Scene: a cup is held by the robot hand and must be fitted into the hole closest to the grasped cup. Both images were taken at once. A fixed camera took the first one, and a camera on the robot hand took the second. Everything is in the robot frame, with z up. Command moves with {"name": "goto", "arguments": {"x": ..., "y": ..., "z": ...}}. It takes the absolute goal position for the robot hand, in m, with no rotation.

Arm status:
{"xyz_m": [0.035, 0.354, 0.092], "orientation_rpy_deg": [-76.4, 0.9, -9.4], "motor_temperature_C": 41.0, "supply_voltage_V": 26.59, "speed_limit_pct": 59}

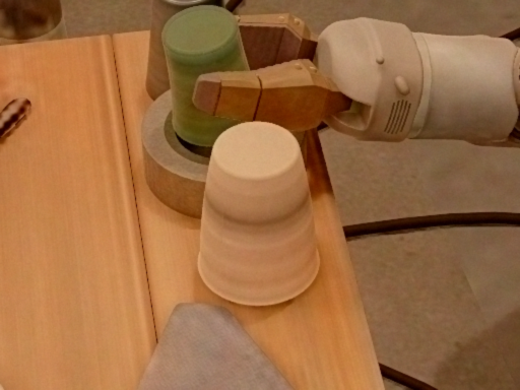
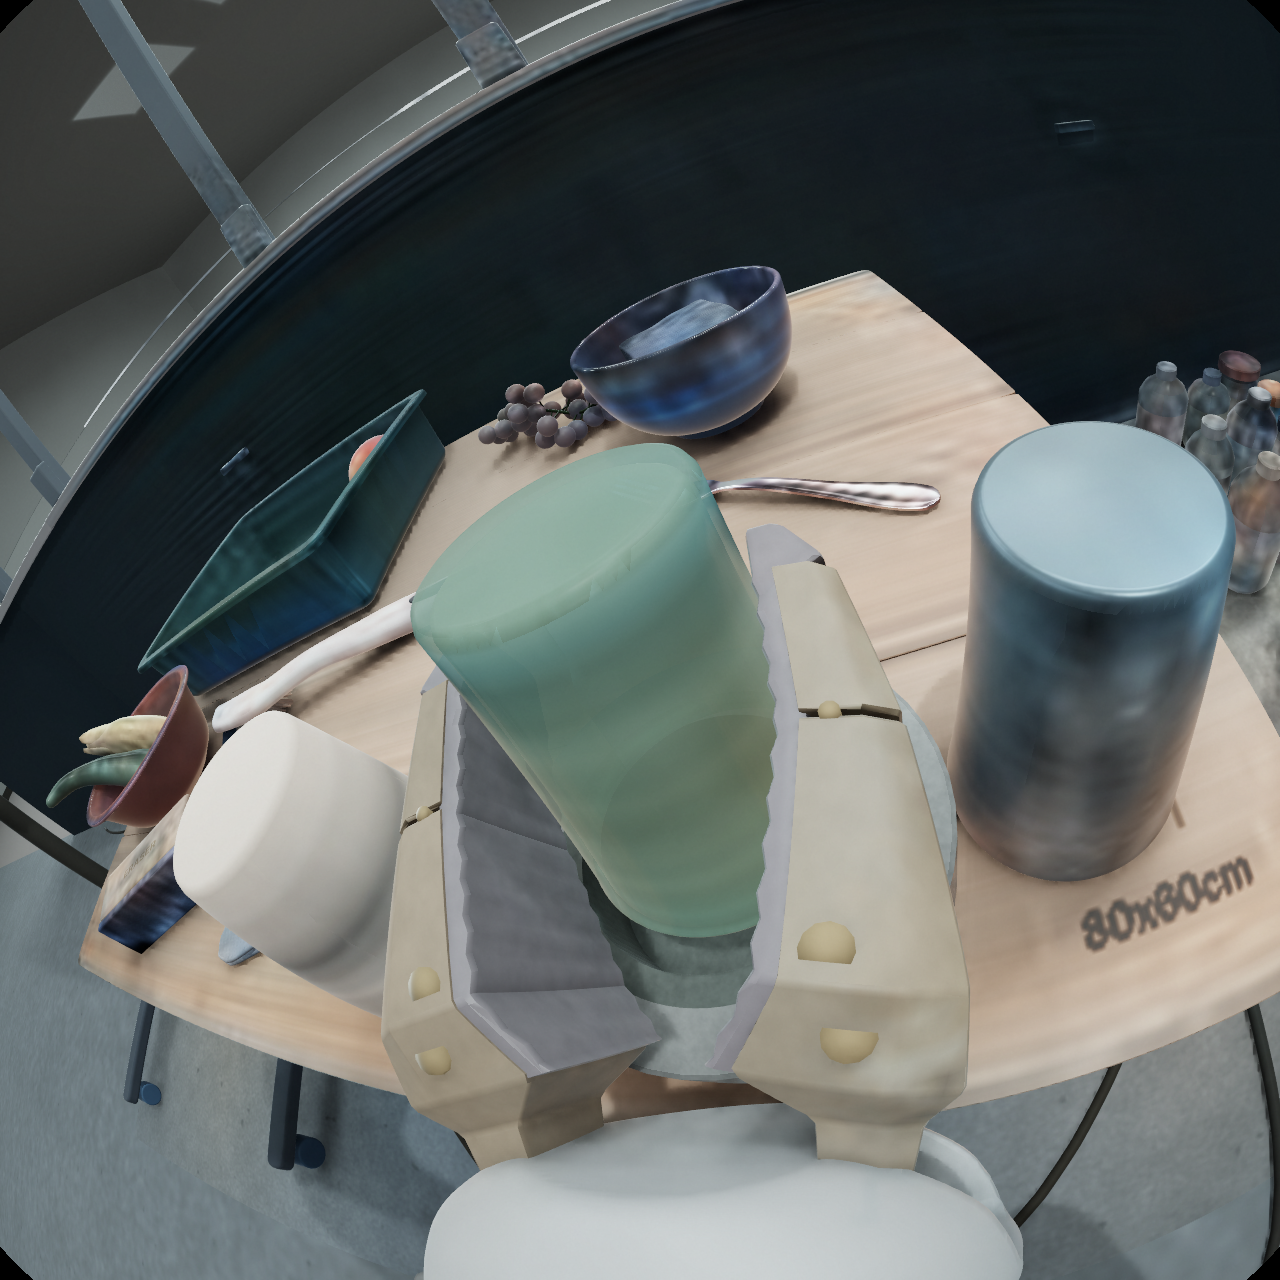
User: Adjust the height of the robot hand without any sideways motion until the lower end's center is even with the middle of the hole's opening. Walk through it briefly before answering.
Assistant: Now at [0.035, 0.354, 0.092]
Move by [0.000, 0.000, -0.006]
x: 0.035 + 0.000 = 0.035
y: 0.354 + 0.000 = 0.354
z: 0.092 - 0.006 = 0.086
Answer: {"name": "goto", "arguments": {"x": 0.035, "y": 0.354, "z": 0.086}}
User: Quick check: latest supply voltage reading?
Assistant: 26.59 V
